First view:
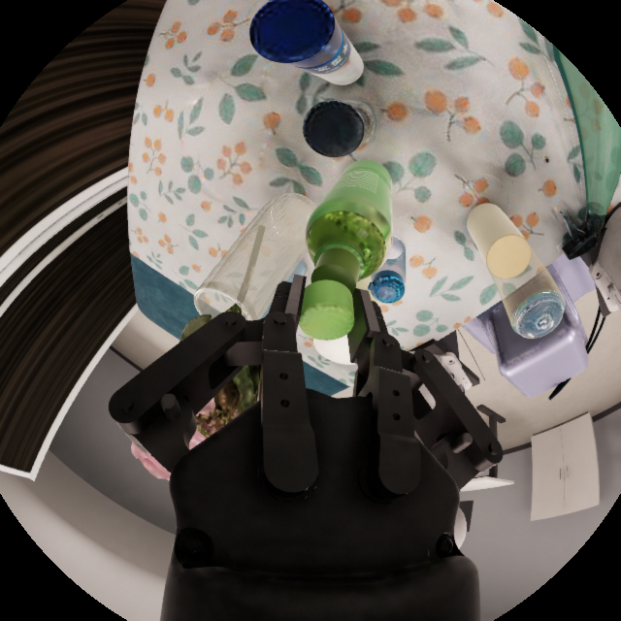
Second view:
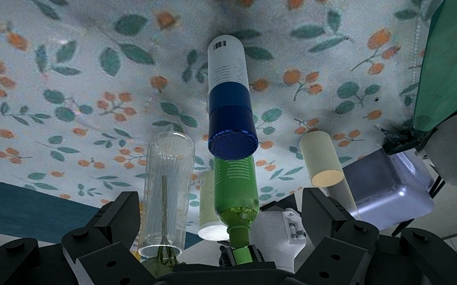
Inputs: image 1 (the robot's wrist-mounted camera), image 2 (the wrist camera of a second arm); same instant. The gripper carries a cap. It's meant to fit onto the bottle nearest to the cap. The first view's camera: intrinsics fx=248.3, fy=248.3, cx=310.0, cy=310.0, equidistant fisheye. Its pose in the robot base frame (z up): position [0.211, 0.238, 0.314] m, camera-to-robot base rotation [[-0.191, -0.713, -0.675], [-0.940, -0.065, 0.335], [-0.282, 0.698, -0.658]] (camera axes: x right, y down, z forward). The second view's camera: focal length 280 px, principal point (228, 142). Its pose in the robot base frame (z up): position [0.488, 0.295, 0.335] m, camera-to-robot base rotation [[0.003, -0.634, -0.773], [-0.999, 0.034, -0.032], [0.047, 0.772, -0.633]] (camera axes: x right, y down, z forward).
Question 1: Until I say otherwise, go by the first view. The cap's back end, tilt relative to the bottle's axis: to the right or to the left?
Right
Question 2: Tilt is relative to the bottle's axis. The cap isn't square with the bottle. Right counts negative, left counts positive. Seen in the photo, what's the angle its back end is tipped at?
-13°
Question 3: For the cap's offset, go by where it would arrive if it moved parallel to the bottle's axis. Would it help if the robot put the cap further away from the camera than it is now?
No
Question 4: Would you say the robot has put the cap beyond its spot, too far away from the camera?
Yes
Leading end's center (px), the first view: (326, 300)
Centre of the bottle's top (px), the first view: (333, 283)
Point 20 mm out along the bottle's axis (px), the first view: (324, 308)
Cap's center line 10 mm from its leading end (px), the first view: (326, 313)
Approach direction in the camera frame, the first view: [0.28, -0.70, 0.66]
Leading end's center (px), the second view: (237, 252)
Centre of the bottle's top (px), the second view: (239, 244)
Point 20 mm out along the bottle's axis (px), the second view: (240, 260)
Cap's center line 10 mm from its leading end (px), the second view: (240, 259)
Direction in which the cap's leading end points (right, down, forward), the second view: [-0.28, -0.76, 0.58]
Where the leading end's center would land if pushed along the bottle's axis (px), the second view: (237, 245)
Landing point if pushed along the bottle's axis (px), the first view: (329, 290)
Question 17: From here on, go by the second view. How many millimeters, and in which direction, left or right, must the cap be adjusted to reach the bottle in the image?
3 mm, right
